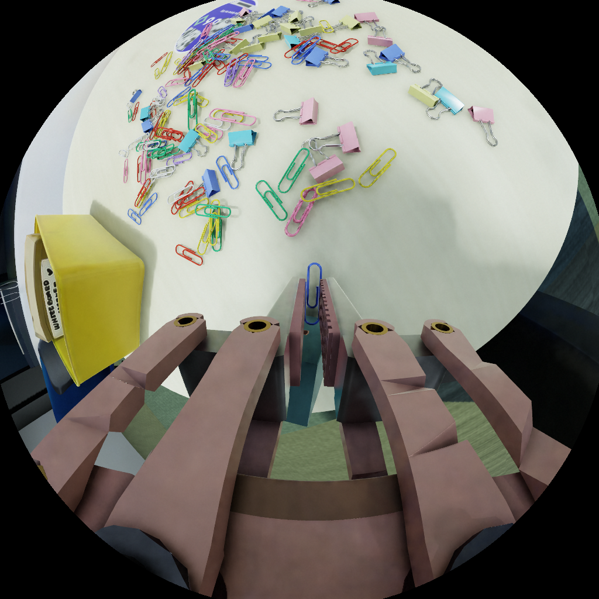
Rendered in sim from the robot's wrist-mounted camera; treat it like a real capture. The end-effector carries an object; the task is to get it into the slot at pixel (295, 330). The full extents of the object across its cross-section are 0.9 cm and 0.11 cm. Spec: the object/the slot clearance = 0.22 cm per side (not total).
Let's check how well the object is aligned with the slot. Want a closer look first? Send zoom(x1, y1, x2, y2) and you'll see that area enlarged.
zoom(270, 250, 370, 350)
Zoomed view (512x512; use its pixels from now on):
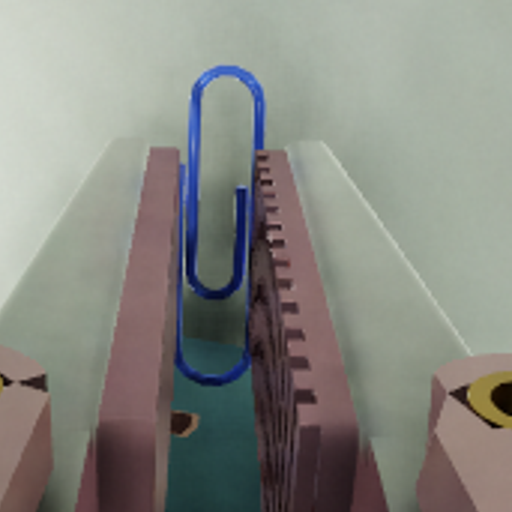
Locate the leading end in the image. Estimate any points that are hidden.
[211, 385]
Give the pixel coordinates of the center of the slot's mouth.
[129, 413]
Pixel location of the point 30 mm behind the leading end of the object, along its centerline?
[219, 101]
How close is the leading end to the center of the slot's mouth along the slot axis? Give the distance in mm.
4.1 mm
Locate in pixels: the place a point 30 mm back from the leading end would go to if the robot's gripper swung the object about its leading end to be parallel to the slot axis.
[243, 102]
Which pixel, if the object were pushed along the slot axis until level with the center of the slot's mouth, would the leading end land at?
[206, 421]
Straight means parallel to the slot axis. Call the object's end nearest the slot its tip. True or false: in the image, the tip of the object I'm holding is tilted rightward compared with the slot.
True
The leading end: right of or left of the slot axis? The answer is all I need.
right
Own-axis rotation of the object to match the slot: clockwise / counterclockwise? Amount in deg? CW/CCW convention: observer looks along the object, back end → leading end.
clockwise, 10°
